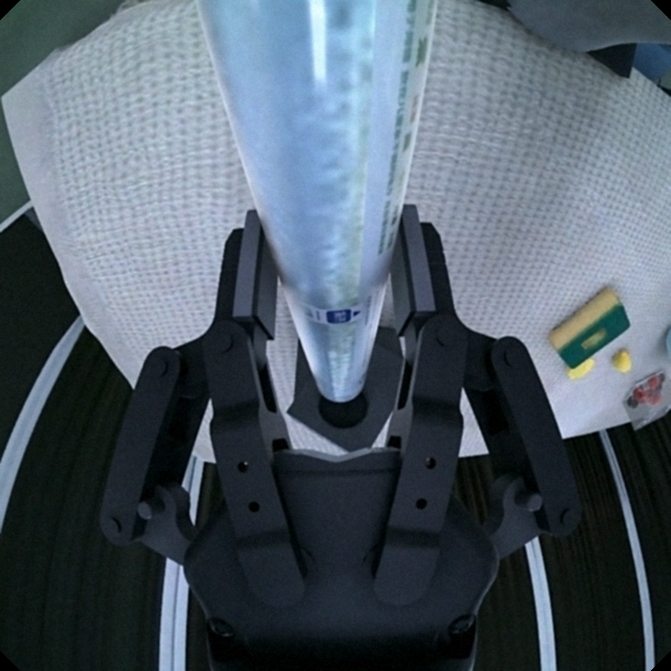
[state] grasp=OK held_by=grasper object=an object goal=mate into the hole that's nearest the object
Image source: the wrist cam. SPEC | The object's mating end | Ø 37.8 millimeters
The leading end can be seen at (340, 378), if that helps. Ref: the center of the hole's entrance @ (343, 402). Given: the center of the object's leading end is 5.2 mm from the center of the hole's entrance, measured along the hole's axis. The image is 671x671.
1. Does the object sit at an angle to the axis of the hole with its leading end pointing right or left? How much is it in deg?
right, 1 deg

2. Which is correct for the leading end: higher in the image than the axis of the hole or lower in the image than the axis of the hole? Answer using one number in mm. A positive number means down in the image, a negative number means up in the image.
-18.0

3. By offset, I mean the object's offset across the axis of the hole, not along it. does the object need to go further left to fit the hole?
no

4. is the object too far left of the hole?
yes

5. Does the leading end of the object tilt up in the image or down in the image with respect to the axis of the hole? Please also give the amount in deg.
up, 1 deg

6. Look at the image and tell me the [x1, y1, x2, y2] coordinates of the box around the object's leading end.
[316, 355, 364, 402]

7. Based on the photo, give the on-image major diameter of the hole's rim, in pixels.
52 px

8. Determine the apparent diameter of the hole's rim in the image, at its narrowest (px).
51 px

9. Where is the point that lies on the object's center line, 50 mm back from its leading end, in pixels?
(339, 358)

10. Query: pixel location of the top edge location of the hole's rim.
(343, 377)

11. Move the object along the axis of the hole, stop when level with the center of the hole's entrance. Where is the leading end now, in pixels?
(340, 380)

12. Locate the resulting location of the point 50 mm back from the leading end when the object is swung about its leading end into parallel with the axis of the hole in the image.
(340, 357)

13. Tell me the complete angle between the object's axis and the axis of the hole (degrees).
1 deg
